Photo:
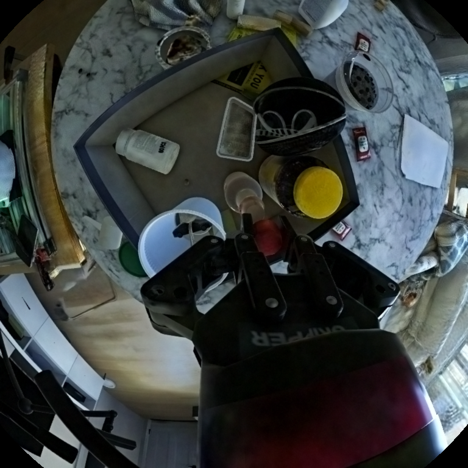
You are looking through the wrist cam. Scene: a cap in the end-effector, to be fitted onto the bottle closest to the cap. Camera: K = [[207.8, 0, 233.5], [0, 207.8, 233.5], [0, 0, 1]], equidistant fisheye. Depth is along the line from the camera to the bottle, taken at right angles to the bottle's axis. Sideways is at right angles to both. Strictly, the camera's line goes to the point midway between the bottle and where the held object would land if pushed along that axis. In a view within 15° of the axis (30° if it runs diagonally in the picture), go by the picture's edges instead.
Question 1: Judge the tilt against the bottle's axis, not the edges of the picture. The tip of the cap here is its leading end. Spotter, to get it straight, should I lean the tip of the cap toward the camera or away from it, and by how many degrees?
Away from the camera, 10.5°

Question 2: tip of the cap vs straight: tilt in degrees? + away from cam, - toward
-10.5°

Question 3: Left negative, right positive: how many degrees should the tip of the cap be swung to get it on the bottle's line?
-9.2°

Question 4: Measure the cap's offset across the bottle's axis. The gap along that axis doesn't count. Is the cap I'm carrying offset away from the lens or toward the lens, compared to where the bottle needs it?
It's offset away from the lens.

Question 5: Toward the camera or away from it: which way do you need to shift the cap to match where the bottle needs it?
Toward

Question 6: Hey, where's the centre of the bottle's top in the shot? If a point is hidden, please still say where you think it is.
(255, 214)

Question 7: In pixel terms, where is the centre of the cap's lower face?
(264, 232)

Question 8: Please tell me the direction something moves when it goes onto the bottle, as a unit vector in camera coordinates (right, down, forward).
[-0.07, -0.37, 0.92]

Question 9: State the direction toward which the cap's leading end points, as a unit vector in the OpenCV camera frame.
[-0.02, -0.58, 0.81]

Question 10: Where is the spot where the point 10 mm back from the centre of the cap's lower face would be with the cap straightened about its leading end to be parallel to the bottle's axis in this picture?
(266, 237)

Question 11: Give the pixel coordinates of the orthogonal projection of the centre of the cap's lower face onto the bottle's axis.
(261, 225)

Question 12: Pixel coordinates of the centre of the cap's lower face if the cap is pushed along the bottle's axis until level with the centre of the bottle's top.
(257, 220)
